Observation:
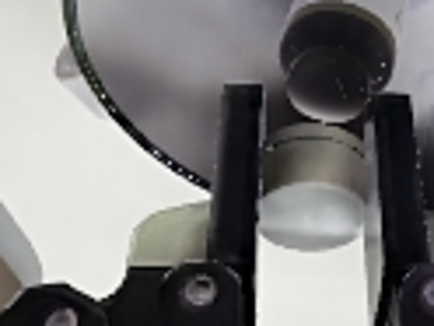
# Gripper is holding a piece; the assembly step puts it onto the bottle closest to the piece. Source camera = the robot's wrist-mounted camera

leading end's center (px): x=310, y=160
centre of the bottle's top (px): x=326, y=93
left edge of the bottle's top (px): x=286, y=82
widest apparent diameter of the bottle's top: 81 px
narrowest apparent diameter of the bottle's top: 56 px
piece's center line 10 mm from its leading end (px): x=311, y=203
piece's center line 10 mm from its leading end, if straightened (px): x=299, y=202
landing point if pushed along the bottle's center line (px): x=327, y=99

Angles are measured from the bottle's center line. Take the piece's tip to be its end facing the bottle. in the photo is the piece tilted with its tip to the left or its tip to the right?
left

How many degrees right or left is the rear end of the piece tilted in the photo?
12° right.
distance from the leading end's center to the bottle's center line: 2 mm
